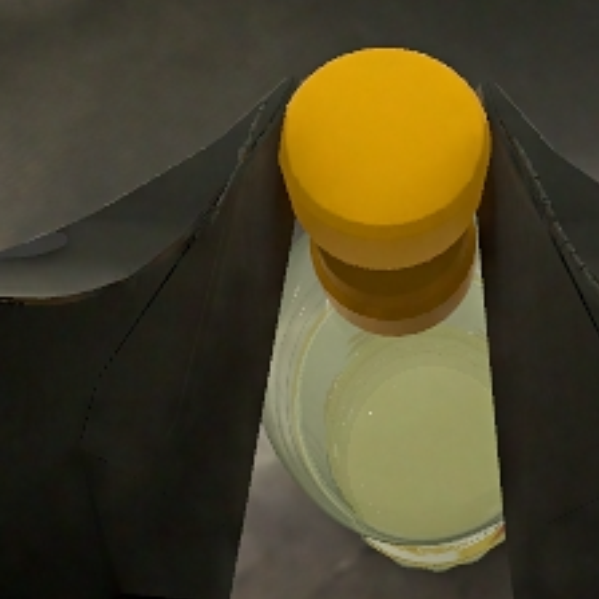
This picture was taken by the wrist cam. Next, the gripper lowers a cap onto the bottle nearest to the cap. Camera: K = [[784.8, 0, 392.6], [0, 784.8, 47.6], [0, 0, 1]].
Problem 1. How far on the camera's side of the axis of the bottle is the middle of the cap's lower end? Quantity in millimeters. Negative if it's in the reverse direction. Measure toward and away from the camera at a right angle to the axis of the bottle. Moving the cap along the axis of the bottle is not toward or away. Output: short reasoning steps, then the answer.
Leading end at [385, 174], bottle at [390, 220]
Gap along the axis ≈ 11.4 mm
Pushed straight on, it lands at [390, 203]
Its miss has a component of 17.0 px farther from the camera
Scale that way ≈ 5.18 px/mm
Offset = 17.0 / 5.18 = 3.3 mm
Answer: -3.3
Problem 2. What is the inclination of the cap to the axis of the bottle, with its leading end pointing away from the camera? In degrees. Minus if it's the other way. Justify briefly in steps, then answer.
Leading end at [385, 174]
10 mm back along its center line: [384, 148]
If it were straight, that would be at [380, 145]
The difference has a component of 3.2 px closer to the camera
At about 5.56 px/mm, that's 3.2 / 5.56 = 0.6 mm
Its top leans asin(0.6 / 10) = 3° that way, so its leading end points farther from the camera
Answer: 3
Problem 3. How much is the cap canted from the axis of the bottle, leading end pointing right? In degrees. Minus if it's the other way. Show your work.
Leading end at [385, 174]
10 mm back along its center line: [384, 148]
If it were straight, that would be at [380, 145]
The difference has a component of 3.3 px right
At about 6.33 px/mm, that's 3.3 / 6.33 = 0.5 mm
Its top leans asin(0.5 / 10) = 3° that way, so its leading end points left
Answer: -3
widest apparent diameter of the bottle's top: 152 px
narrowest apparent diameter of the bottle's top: 141 px
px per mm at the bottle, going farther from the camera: 5.3
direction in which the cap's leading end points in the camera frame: [0.01, 0.55, 0.84]
